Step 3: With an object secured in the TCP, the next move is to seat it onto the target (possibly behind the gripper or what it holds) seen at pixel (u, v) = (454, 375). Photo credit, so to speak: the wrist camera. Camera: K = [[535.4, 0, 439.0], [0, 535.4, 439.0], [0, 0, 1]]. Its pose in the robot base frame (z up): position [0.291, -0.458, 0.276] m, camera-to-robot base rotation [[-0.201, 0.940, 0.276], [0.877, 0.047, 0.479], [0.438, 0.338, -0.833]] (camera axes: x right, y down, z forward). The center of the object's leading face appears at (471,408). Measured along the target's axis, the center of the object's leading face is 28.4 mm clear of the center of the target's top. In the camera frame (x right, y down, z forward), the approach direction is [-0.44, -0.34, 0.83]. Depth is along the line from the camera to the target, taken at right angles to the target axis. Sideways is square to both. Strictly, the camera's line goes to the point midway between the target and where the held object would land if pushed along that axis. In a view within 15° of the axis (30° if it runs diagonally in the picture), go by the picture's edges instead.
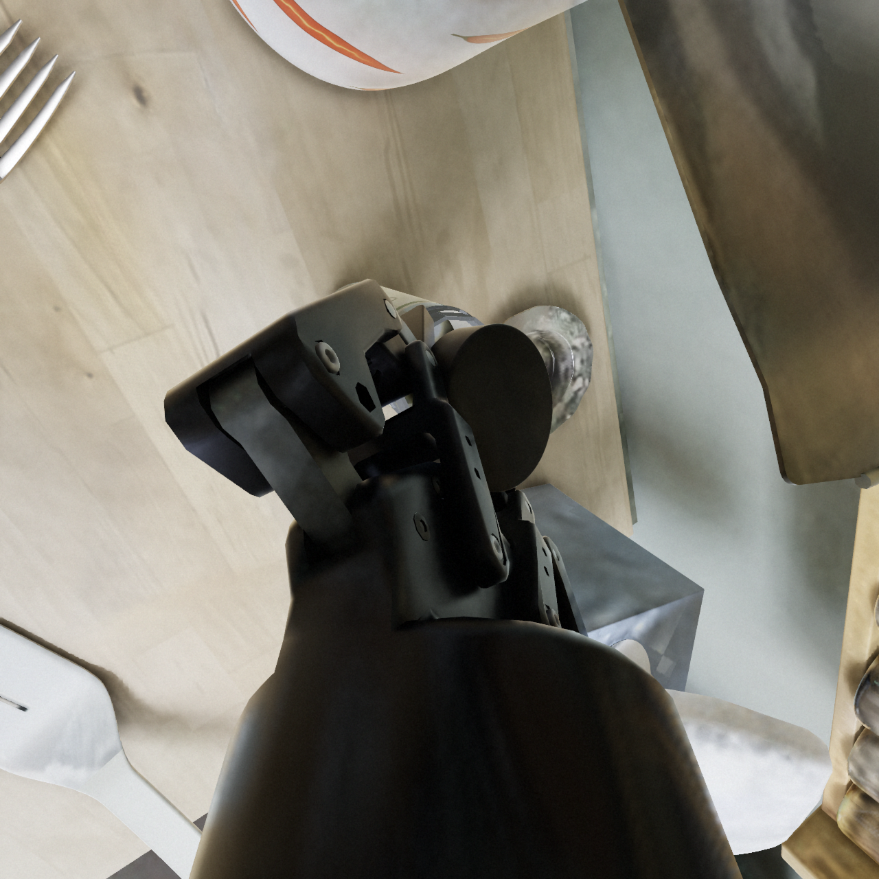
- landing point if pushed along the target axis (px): (433,385)
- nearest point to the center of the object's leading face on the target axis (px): (495,396)
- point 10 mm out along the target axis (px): (467,382)

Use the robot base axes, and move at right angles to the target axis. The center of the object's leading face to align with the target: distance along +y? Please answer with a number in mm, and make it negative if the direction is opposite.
8

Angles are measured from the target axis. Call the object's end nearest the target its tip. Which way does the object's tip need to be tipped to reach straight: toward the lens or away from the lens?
Away from the lens, by 8.6°.

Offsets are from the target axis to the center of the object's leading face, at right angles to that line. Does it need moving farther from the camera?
Yes.

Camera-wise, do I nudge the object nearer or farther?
farther

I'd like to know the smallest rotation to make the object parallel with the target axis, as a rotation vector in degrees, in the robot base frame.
[15, 18, 0]

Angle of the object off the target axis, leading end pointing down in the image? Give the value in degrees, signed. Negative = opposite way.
21.4

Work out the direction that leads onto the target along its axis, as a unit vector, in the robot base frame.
[0.00, 0.00, -1.00]

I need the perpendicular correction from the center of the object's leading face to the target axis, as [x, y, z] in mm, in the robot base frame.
[-4.4, 7.8, 0.0]
